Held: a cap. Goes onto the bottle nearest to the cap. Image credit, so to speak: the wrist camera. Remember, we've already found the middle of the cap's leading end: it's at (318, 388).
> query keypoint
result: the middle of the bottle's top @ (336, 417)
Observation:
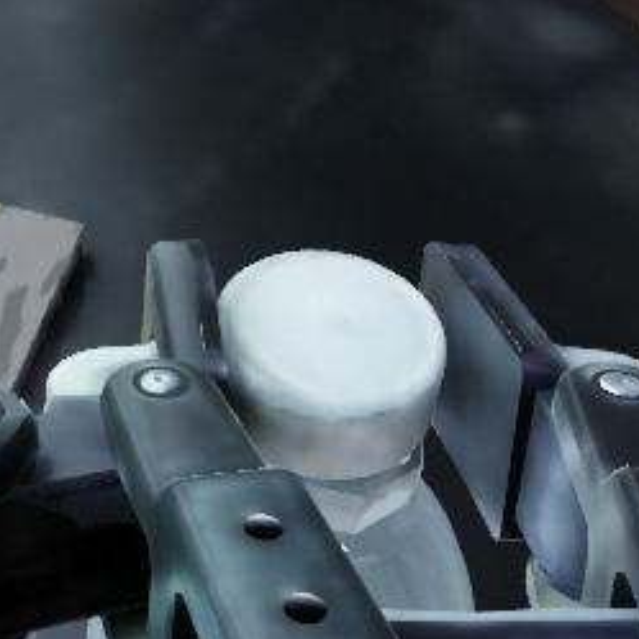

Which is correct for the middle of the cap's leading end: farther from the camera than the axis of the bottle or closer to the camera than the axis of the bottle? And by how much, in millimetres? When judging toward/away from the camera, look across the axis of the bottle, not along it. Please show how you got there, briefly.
Lower end at (318, 388), bottle at (336, 417)
Gap along the axis ≈ 4.2 mm
Pushed straight on, it lands at (313, 408)
Its miss has a component of 2.6 px farther from the camera
Scale that way ≈ 5.92 px/mm
Offset = 2.6 / 5.92 = 0.4 mm
=> Farther, 0.4 mm
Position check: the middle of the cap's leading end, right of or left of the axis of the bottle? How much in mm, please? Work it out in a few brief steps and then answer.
Lower end at (318, 388), bottle at (336, 417)
Gap along the axis ≈ 4.2 mm
Pushed straight on, it lands at (313, 408)
Its miss has a component of 24.2 px left
Scale that way ≈ 7.69 px/mm
Offset = 24.2 / 7.69 = 3.1 mm
=> Left, 3.1 mm
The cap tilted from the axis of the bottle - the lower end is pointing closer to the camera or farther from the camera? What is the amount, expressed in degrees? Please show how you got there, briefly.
If it were straight, the cap would be seen about 40° from end-on
It's seen about 42° from end-on
Its rear end leans 42 - 40 = 2° farther from the camera, so its lower end points closer to the camera
=> Closer, 2 degrees
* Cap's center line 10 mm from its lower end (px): (327, 334)
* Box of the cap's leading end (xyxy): [206, 307, 432, 481]
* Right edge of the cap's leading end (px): (431, 416)
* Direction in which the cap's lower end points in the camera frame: [-0.03, 0.81, 0.59]
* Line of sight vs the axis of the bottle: 39 degrees
